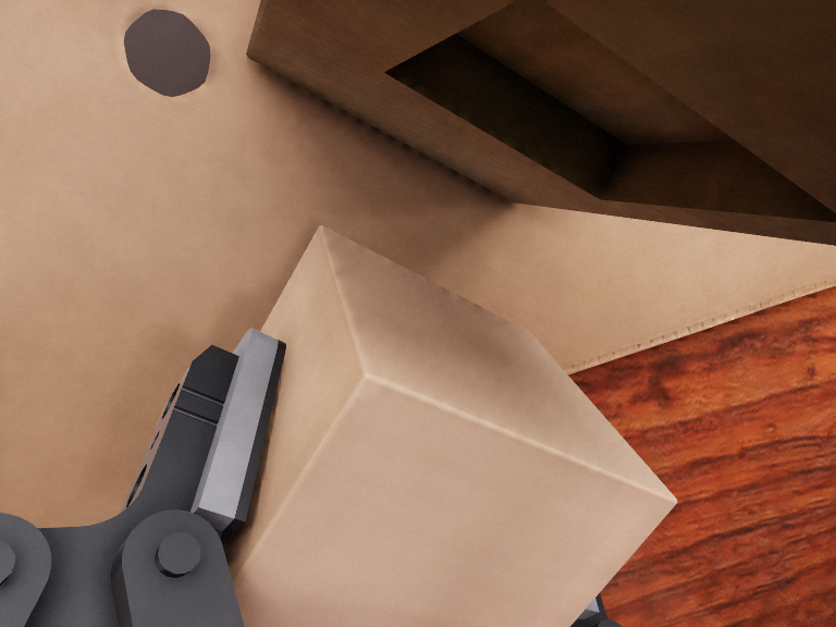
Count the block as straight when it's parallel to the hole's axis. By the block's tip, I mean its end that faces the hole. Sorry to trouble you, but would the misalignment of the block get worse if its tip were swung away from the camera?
No

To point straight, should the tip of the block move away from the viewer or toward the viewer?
away

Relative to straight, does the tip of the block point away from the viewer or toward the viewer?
toward

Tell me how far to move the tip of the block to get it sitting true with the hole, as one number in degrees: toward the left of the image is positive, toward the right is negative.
8.5°

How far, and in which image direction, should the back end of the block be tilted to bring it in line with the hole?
8.5° to the right

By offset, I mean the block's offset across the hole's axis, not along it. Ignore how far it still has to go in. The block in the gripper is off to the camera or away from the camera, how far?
Away from the camera, 3 mm.

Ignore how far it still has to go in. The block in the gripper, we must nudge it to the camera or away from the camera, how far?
To the camera, 3 mm.

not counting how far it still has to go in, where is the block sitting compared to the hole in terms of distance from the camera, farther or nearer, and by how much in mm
farther, 3 mm
